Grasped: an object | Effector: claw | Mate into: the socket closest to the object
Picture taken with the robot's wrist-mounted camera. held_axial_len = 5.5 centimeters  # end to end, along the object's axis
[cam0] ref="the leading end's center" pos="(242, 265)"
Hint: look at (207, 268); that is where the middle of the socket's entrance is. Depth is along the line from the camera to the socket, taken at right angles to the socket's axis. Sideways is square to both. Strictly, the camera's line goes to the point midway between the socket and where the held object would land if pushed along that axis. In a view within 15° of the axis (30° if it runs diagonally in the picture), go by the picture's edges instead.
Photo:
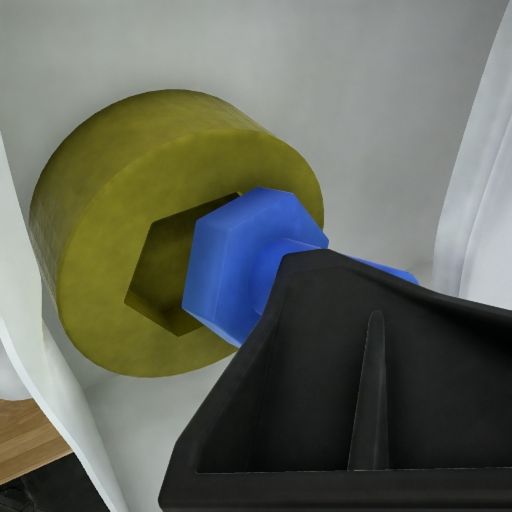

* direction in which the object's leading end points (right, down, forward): [-0.69, -0.22, 0.69]
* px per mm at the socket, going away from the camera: 2.3
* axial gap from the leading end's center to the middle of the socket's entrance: 8.2 mm
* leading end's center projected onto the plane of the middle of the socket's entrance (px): (230, 251)
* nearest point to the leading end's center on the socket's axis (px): (219, 283)
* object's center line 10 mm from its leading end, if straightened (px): (259, 284)
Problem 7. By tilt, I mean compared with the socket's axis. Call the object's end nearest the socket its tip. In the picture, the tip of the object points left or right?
left
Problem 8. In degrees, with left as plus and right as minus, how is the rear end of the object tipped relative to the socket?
-20°
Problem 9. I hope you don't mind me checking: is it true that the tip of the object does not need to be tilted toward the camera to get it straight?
No
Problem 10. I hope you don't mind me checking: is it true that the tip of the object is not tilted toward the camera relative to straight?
Yes
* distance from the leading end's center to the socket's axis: 8.9 mm
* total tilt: 21 degrees
